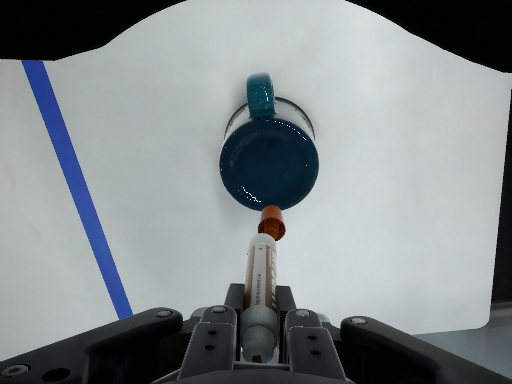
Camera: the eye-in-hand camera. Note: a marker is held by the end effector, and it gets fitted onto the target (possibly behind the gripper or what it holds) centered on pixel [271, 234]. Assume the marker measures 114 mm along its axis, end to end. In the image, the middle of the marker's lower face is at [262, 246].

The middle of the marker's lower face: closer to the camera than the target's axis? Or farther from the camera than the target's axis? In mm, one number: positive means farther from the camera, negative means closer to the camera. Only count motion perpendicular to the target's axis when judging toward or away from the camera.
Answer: 3.0
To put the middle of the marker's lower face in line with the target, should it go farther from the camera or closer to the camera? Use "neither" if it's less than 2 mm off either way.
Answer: Closer
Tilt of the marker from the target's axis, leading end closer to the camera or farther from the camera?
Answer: Farther
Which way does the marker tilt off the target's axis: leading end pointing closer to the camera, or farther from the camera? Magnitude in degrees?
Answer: Farther, 7.8°
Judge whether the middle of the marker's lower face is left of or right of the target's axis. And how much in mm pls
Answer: Left, 5.8 mm
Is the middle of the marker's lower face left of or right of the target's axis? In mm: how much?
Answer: Left, 5.8 mm
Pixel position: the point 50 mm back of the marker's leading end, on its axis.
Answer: [260, 286]
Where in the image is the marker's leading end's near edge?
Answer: [262, 233]
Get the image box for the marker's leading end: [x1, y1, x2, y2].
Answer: [248, 233, 276, 259]
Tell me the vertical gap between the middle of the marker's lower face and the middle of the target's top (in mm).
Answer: 10.3 mm
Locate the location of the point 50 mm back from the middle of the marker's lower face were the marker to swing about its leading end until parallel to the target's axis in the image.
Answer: [260, 297]
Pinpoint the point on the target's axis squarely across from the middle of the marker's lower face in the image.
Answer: [271, 242]
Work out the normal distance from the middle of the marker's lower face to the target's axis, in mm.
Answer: 6.6 mm
